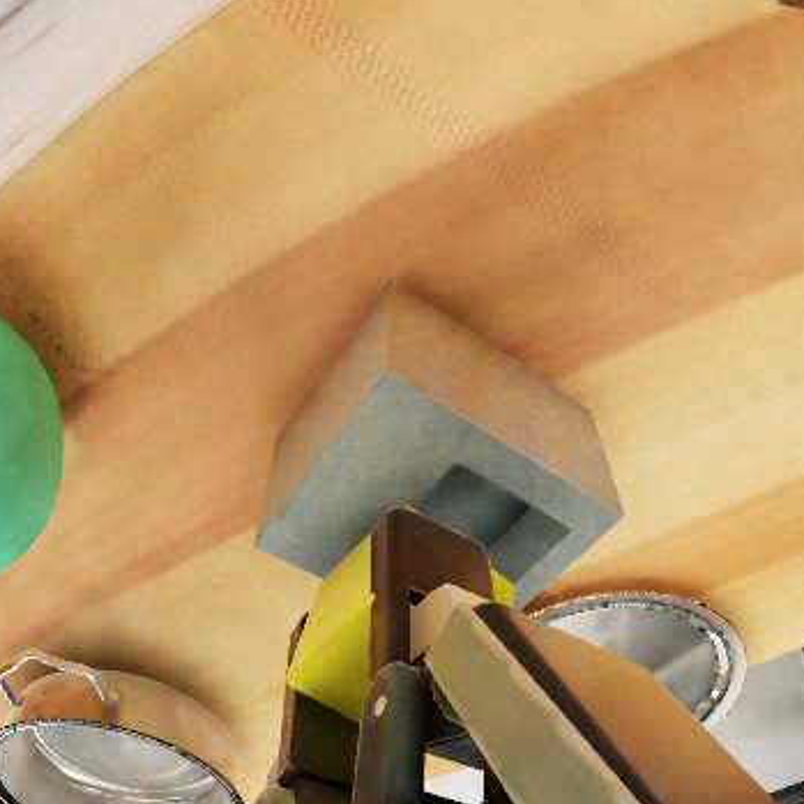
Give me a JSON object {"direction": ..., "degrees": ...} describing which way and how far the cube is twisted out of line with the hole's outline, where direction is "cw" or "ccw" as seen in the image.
{"direction": "cw", "degrees": 3.2}
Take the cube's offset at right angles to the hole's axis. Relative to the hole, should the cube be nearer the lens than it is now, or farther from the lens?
Nearer
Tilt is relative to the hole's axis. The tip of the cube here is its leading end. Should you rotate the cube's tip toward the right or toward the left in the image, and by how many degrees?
Toward the left, 8.6°
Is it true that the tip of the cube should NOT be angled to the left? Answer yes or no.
no
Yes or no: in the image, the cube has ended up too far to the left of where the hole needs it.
Yes
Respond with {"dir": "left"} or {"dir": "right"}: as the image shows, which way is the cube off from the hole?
{"dir": "left"}
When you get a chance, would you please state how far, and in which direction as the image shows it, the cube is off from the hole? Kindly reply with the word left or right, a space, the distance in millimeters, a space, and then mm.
left 11.9 mm
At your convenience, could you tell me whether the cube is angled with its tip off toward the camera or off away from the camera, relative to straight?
Away
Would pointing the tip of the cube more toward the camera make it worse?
No
